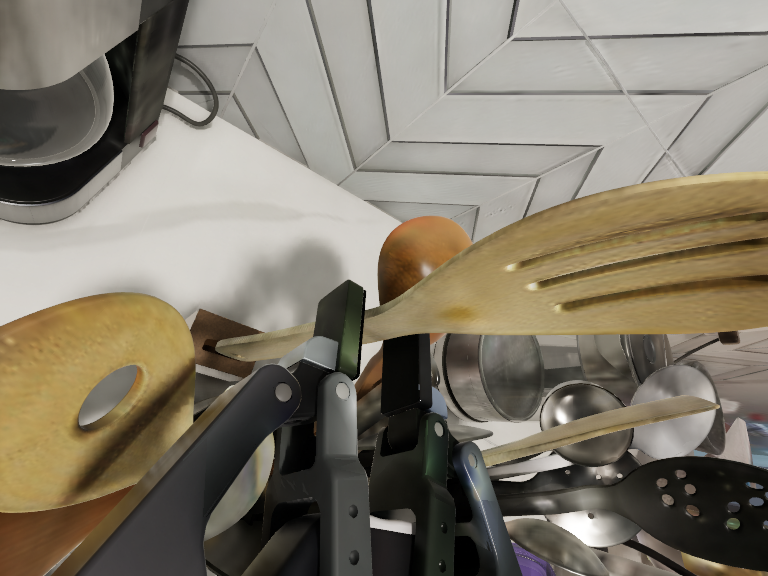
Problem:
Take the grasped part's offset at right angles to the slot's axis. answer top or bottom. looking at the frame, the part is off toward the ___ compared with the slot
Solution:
bottom
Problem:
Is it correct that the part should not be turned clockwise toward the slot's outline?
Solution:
Yes
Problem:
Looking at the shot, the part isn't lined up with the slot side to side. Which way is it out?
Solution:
Left
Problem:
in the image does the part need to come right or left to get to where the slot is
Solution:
right
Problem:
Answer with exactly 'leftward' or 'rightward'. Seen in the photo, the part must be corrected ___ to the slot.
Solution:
rightward
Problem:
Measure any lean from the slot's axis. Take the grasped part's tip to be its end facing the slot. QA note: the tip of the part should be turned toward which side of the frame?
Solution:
Right
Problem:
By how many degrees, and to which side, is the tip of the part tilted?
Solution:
4° to the left
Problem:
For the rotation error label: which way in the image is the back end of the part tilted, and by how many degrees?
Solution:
Right, 4°
